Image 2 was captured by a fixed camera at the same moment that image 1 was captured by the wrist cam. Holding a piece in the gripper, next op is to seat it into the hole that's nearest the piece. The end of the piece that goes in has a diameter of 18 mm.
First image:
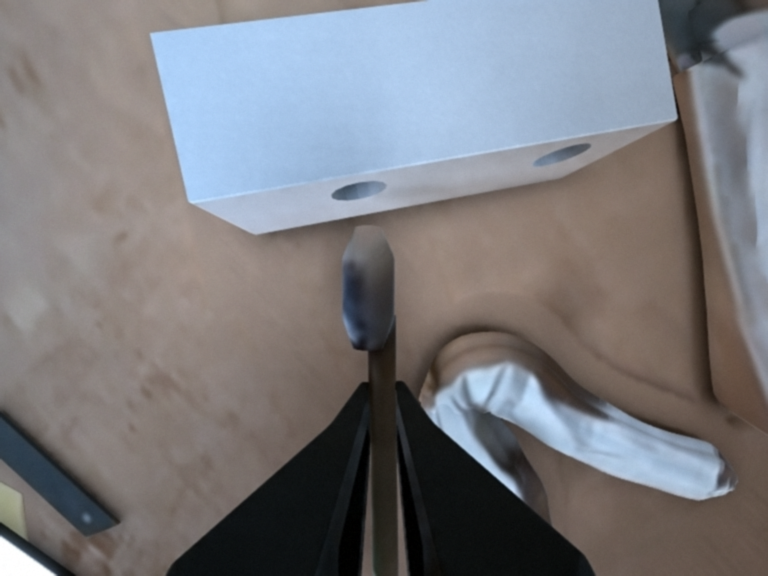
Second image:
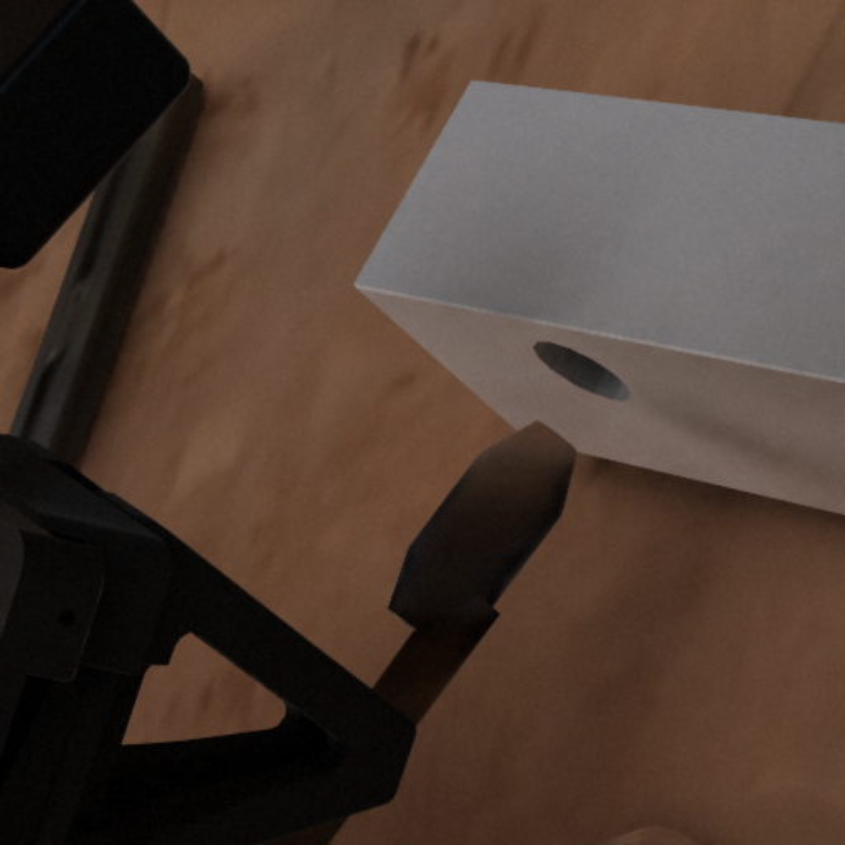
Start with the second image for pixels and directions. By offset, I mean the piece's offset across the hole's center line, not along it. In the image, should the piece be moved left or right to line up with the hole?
Left
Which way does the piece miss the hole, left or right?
right
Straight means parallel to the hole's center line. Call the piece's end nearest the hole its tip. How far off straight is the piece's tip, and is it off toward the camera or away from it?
8°, toward the camera
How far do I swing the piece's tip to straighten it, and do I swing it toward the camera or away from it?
8°, away from the camera
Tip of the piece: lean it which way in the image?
Left
